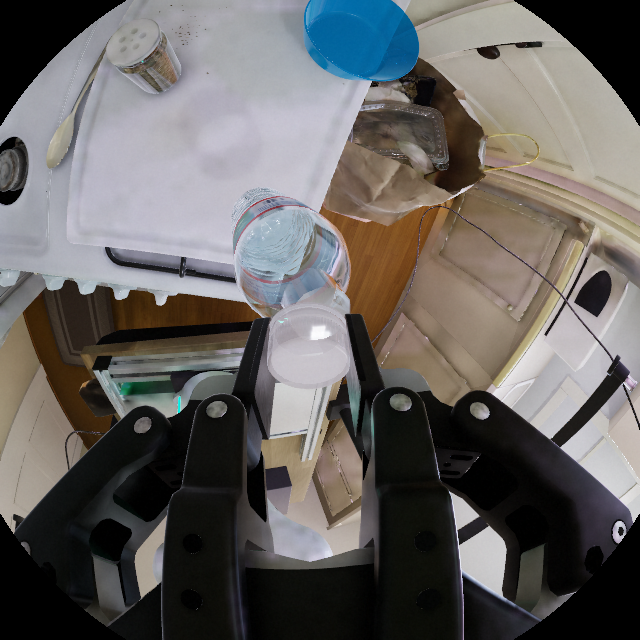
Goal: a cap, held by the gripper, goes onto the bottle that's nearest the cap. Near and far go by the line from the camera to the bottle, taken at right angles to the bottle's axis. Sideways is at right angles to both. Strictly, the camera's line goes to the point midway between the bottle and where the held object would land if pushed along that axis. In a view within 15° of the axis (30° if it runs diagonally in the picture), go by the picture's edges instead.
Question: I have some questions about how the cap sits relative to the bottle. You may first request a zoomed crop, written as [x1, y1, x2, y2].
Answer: [250, 220, 410, 380]
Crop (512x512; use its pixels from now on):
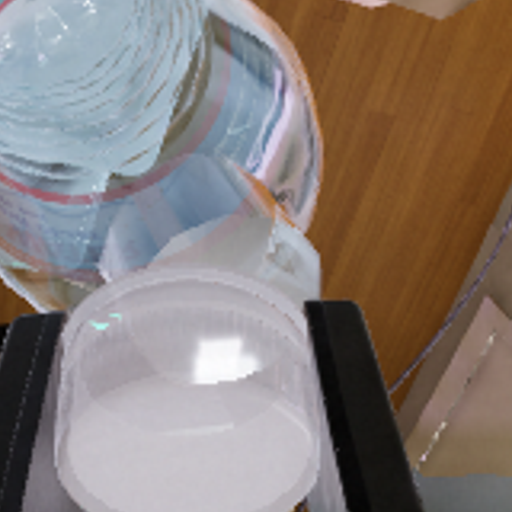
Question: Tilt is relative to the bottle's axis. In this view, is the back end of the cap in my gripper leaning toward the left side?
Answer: Yes
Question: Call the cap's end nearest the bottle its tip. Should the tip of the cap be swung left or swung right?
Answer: It should be swung left.
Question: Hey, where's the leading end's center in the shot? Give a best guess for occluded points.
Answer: (187,364)
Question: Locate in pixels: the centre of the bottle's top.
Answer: (228,305)
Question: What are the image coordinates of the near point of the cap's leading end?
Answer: (133,270)
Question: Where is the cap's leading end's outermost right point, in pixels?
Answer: (311,327)
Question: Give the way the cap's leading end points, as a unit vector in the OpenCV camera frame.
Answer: [-0.05, -0.66, 0.75]
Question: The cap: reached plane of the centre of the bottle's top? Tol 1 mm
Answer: No
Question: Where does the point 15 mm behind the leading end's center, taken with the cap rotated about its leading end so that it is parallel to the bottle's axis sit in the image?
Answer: (230,457)
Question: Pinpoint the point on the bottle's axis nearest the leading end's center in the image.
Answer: (251,345)
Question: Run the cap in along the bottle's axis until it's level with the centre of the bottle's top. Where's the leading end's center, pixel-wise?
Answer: (167,322)
